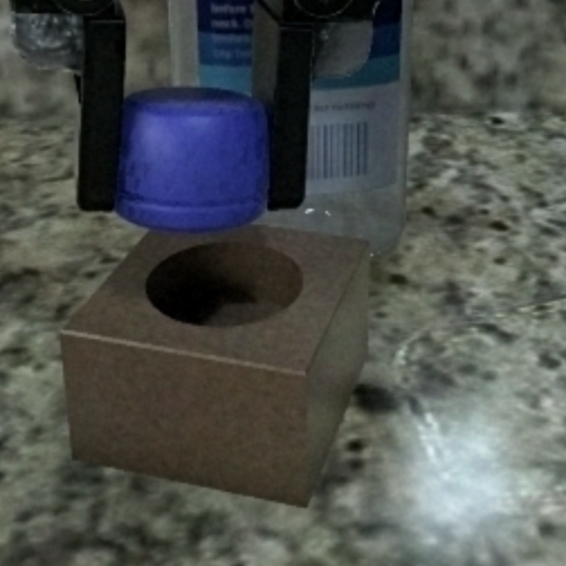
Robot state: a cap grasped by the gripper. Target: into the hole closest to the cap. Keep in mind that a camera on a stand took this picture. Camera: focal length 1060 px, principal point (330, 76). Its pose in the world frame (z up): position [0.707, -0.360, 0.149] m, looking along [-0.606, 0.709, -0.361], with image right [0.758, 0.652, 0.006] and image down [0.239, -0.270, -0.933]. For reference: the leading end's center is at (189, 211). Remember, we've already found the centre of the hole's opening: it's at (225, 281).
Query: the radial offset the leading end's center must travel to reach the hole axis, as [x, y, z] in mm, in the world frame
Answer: [1.9, 7.2, 0.0]
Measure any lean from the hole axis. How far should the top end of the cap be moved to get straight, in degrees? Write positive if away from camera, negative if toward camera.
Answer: -10°
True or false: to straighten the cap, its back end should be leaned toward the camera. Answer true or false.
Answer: true
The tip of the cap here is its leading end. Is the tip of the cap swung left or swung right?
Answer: It's swung left.
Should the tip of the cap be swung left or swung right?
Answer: It should be swung right.
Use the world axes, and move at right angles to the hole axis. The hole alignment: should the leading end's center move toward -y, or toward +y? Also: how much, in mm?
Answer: +y, 7.2 mm
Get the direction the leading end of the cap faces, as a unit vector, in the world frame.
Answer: [0.07, -0.18, -0.98]
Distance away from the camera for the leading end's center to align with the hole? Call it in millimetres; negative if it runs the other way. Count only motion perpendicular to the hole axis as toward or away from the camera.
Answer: 3.4
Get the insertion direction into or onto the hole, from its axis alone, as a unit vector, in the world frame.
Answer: [0.00, 0.00, -1.00]
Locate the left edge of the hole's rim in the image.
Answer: (145, 286)
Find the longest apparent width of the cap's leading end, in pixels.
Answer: 153 px
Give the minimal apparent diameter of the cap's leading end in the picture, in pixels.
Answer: 49 px
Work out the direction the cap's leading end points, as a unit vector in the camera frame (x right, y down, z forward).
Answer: [-0.07, 0.98, 0.19]
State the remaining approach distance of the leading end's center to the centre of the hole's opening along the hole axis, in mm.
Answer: 18.4 mm
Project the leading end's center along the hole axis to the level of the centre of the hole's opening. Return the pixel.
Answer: (192, 292)
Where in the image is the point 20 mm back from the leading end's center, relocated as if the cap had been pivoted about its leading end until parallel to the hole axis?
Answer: (184, 117)
